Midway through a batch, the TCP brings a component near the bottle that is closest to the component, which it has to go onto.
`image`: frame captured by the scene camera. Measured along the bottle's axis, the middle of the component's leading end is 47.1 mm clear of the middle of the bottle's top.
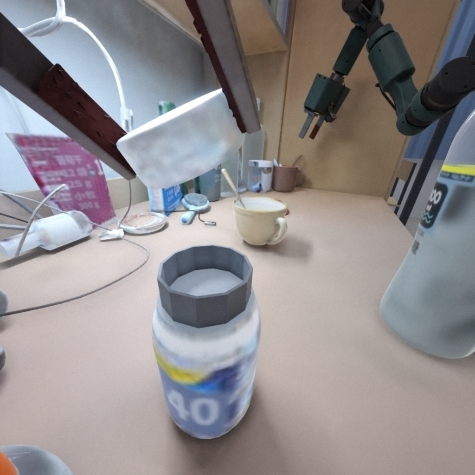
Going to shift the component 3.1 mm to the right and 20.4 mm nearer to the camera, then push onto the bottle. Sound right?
Not yet. Swing the component's rear end 24.8° to the right and 11.1° further from the camera, pivoting on its lower end. Then make that move, and slide it straight on.
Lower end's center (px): [194, 159]
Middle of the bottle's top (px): [206, 265]
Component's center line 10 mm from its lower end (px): [183, 137]
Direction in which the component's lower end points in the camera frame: [0.35, 0.71, 0.61]
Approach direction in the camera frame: [-0.03, 0.90, 0.43]
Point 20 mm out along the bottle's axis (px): [204, 228]
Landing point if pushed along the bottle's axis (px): [199, 246]
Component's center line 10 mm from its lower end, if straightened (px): [193, 135]
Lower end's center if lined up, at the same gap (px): [202, 163]
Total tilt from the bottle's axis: 27.0°
